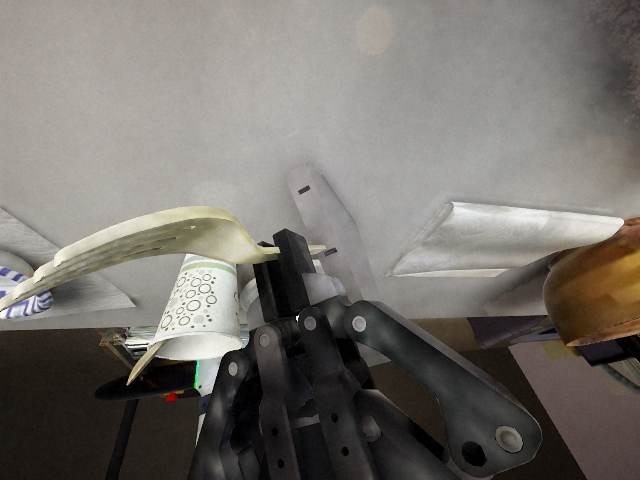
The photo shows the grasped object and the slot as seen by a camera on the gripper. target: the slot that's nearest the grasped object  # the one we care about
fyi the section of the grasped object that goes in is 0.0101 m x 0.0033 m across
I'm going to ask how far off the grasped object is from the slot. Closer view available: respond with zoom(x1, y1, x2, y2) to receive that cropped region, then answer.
zoom(280, 190, 380, 290)
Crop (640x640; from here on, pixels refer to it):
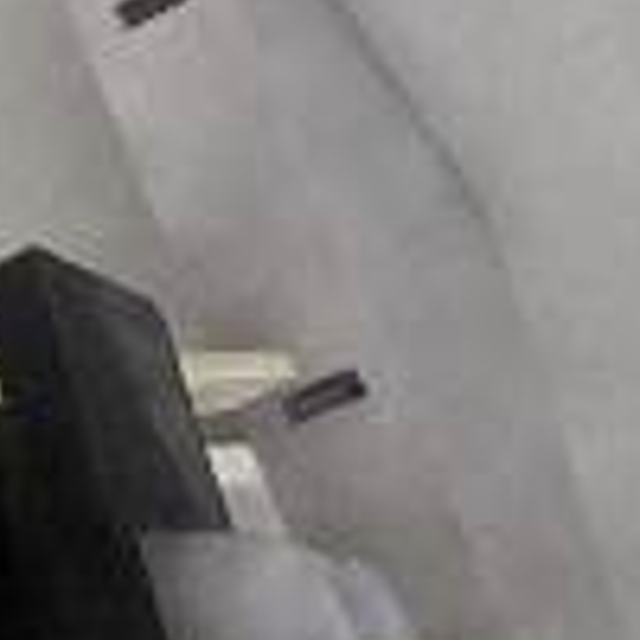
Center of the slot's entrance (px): [322, 396]
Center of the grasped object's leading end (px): [257, 380]
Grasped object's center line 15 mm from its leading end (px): [214, 384]
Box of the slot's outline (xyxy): [278, 364, 366, 427]
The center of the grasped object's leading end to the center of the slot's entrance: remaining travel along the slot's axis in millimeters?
Hard to tell at this size: roughly 0 to 17 mm. A closer look would help.
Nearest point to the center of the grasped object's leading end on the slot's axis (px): [292, 401]
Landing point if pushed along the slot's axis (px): [289, 376]
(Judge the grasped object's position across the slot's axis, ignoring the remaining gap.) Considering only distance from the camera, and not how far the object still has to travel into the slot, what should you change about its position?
Move it closer to the camera
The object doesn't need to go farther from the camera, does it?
No, it doesn't.
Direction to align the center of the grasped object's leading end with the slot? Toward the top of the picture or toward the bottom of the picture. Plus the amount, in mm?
Down, 3 mm
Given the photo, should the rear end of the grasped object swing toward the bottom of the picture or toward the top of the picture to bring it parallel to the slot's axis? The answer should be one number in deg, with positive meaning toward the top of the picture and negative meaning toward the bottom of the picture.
-1
